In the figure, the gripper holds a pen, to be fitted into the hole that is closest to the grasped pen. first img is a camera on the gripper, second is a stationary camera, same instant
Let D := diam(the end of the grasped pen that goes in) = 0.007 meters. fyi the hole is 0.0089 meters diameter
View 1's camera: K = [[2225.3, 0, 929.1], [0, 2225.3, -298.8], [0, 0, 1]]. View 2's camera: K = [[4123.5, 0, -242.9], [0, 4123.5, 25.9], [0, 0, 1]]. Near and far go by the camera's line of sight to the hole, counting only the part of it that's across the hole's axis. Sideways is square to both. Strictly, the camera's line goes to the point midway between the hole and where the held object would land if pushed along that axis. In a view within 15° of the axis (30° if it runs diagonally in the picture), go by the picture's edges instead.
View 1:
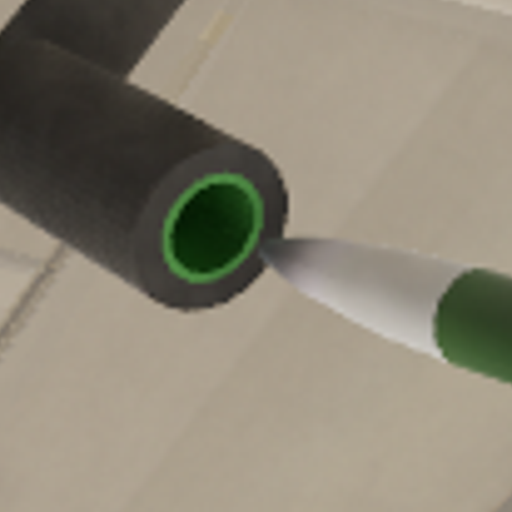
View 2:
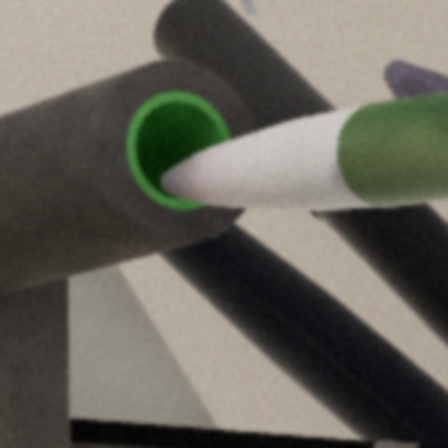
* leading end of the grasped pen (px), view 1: x=261, y=247
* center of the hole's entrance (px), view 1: x=213, y=227
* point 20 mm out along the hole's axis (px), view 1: x=330, y=295
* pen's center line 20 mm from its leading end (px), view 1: x=388, y=289
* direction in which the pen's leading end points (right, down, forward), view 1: [-0.77, -0.04, 0.63]
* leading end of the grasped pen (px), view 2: x=164, y=183
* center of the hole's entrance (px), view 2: x=180, y=150
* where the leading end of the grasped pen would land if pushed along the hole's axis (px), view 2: x=152, y=187
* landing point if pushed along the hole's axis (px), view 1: x=248, y=240
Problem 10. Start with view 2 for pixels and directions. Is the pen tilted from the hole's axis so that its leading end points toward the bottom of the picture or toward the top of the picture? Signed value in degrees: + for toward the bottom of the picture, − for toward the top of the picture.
-5
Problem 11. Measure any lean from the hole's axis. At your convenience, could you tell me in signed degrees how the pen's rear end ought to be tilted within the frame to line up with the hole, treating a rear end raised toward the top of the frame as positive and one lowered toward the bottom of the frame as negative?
+5°
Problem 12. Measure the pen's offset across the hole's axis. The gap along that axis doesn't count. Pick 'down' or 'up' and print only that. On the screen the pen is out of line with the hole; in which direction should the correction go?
up
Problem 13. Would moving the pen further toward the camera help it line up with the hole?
No
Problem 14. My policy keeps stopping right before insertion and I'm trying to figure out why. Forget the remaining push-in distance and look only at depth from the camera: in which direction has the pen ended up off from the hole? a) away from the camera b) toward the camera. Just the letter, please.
b
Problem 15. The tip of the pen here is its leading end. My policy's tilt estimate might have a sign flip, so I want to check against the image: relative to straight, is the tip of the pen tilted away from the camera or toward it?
The tip is tilted toward the camera.
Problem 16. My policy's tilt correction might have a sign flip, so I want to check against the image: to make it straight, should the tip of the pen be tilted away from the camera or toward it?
The tip should be tilted away from the camera.
